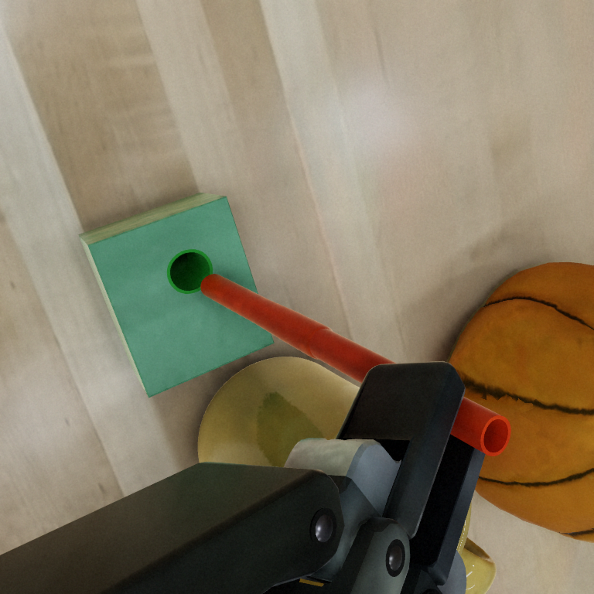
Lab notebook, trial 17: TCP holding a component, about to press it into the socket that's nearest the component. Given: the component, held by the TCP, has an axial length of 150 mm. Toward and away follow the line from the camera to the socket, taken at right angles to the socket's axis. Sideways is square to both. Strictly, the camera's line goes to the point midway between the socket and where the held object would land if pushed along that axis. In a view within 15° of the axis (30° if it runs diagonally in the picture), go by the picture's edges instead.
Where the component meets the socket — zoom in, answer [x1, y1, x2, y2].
[150, 200, 300, 350]
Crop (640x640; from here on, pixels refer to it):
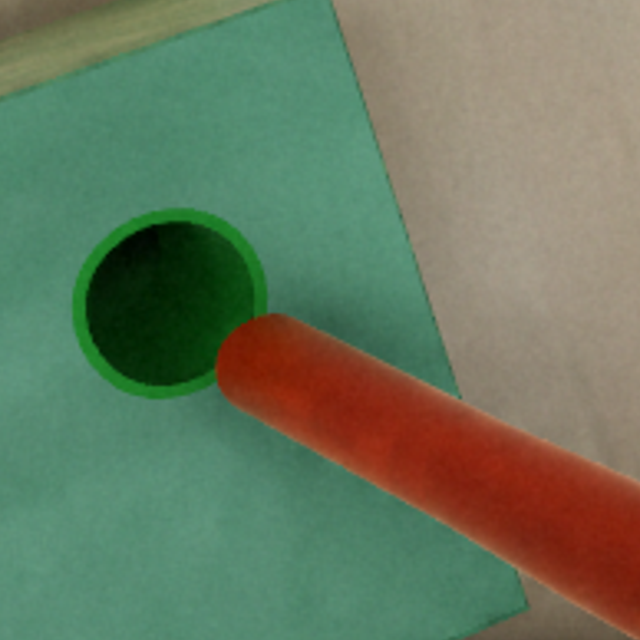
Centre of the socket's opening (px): (171, 304)
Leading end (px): (266, 363)
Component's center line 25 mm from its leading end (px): (377, 422)
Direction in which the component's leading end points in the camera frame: [-0.48, -0.21, 0.85]
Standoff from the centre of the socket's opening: 3.4 mm
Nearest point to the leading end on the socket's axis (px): (179, 309)
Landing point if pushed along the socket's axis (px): (256, 357)
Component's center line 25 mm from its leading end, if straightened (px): (346, 411)
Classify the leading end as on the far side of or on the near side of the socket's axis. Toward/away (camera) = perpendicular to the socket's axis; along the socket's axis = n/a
Far side
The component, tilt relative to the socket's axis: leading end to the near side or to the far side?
Near side
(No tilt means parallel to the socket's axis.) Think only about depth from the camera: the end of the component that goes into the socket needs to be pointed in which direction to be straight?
Away from the camera
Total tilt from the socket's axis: 7°
